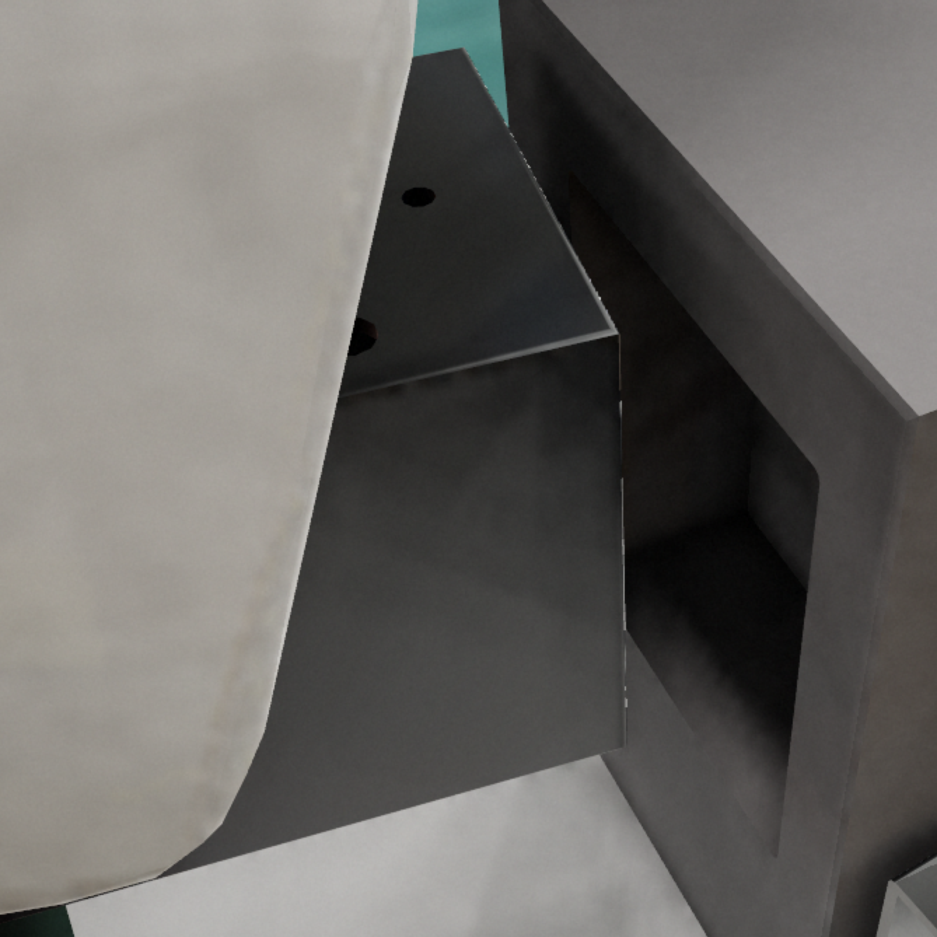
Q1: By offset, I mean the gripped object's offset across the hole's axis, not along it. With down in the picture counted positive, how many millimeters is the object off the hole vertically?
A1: -21.0 mm
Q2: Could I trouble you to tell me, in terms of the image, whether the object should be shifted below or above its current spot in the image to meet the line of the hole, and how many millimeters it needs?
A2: Below, 21.0 mm
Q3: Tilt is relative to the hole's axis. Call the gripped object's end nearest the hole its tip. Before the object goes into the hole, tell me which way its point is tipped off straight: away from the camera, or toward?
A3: Toward
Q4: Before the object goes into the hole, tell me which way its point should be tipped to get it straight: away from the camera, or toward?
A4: Away
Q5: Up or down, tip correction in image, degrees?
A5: Up 5°
